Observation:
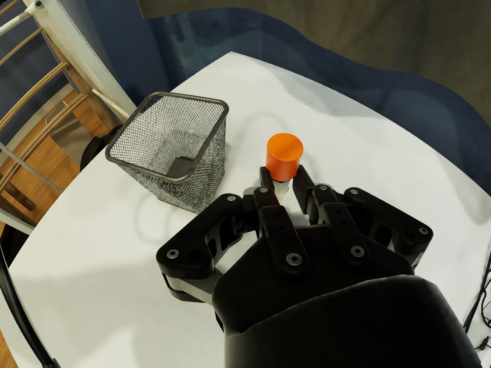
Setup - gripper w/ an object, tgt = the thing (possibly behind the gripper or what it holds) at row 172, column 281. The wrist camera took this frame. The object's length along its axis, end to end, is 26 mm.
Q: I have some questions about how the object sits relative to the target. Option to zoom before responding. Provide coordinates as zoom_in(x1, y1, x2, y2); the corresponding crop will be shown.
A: zoom_in(230, 110, 330, 210)
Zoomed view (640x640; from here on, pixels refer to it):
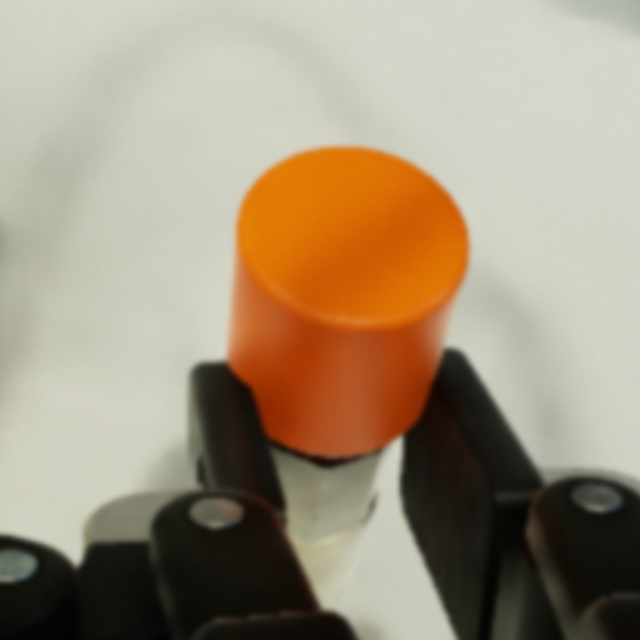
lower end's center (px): (329, 371)
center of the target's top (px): (327, 400)
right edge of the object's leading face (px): (430, 391)
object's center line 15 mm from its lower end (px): (343, 295)
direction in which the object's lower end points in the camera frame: [0.03, 0.49, 0.87]
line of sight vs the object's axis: 34.2°
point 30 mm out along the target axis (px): (356, 253)
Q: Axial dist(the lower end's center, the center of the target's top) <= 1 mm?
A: no
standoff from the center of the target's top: 9 mm
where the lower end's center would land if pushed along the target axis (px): (321, 411)
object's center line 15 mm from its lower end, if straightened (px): (343, 297)
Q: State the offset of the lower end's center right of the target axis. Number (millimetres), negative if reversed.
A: 0
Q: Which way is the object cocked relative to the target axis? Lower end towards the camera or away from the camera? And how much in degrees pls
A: 1.0° towards
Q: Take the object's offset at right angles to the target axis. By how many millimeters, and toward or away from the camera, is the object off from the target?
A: 2 mm toward the camera.
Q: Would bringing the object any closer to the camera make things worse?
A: Yes
